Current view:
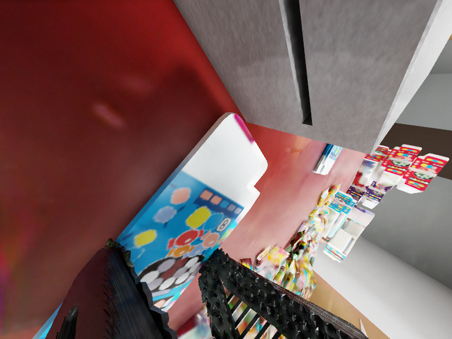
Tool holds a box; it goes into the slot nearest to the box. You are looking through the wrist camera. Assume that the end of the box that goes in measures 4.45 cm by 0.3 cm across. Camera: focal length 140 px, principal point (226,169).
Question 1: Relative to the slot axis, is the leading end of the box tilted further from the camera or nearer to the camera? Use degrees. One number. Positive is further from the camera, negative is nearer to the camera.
-1.2
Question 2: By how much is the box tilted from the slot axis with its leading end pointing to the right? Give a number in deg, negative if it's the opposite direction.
2.3
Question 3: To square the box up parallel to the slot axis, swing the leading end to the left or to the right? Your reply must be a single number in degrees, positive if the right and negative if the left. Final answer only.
-2.3
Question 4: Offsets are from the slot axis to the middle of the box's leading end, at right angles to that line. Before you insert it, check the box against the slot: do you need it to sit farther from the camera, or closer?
Closer
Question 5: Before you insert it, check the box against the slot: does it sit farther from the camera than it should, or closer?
Farther
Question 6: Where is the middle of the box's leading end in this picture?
(254,142)
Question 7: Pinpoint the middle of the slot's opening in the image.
(299,70)
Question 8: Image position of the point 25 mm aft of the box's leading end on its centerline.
(220,183)
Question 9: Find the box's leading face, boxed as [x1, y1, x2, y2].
[231, 109, 269, 164]
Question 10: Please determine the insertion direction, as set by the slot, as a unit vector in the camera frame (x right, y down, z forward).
[0.60, -0.80, 0.05]
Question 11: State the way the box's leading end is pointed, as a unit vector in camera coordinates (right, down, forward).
[0.64, -0.77, 0.03]
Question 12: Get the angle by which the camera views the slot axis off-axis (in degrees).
46.1°
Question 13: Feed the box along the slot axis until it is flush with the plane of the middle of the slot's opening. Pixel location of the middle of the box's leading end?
(274,116)
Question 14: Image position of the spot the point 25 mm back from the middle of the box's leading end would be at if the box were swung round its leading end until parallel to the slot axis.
(222,184)
